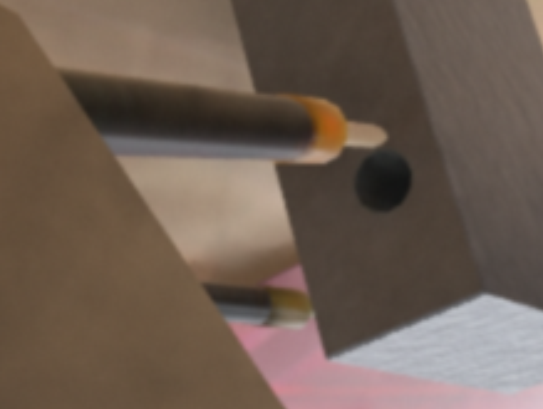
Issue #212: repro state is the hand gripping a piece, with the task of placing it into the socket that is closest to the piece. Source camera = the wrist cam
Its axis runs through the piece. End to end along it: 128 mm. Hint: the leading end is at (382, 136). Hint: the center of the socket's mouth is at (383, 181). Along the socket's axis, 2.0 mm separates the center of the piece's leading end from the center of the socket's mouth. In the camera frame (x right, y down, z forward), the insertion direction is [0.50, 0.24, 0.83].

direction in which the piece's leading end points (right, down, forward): [0.33, 0.06, 0.94]
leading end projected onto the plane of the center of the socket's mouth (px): (391, 140)
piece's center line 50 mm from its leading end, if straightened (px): (86, 6)
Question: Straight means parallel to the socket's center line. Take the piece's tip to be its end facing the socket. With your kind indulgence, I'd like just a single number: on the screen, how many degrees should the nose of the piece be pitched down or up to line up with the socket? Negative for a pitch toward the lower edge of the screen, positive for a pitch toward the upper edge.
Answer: -6°
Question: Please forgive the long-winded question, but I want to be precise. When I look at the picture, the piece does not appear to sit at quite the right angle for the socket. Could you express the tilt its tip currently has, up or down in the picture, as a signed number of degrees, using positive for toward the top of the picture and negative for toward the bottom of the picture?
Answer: +6°
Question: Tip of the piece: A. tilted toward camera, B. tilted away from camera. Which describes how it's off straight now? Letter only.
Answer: B
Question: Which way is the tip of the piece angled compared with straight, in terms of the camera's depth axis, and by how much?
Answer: Away from the camera, 15°
